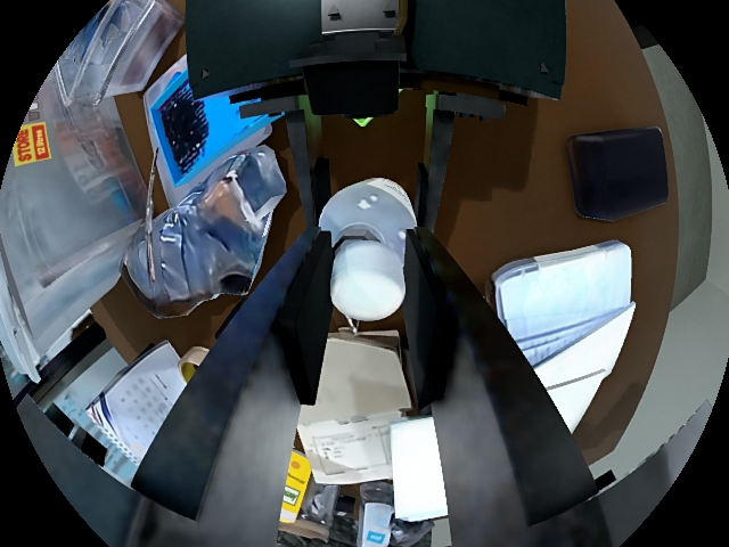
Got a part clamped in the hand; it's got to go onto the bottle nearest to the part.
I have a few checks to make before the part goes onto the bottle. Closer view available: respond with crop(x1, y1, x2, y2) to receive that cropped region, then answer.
crop(280, 220, 420, 360)
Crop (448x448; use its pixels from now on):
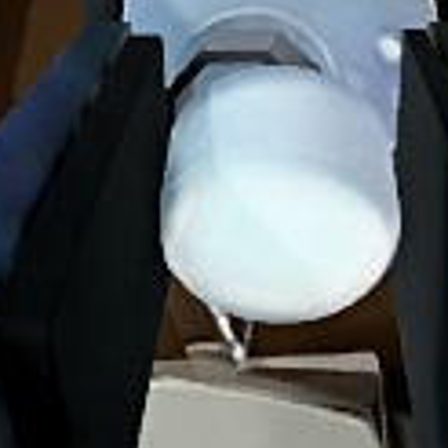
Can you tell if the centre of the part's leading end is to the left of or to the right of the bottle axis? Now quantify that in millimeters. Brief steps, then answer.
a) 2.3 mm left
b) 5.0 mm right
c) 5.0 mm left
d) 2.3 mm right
Leading end at (279, 158), bottle at (238, 126)
Gap along the axis ≈ 4.0 mm
Pushed straight on, it lands at (284, 143)
Its miss has a component of 48.9 px right
Scale that way ≈ 9.71 px/mm
Offset = 48.9 / 9.71 = 5.0 mm
So: b
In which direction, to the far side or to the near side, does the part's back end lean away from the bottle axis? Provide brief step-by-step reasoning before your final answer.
Leading end at (279, 158)
10 mm back along its center line: (278, 229)
If it were straight, that would be at (266, 202)
The difference has a component of 24.0 px to the far side
At about 10.02 px/mm, that's 24.0 / 10.02 = 2.4 mm
Its back end leans asin(2.4 / 10) = 14° that way, so its leading end points to the near side
So: far side
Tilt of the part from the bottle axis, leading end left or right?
left
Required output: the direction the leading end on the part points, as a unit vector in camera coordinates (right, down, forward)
[0.02, -0.65, 0.76]
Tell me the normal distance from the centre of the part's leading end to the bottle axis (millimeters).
5.0 mm
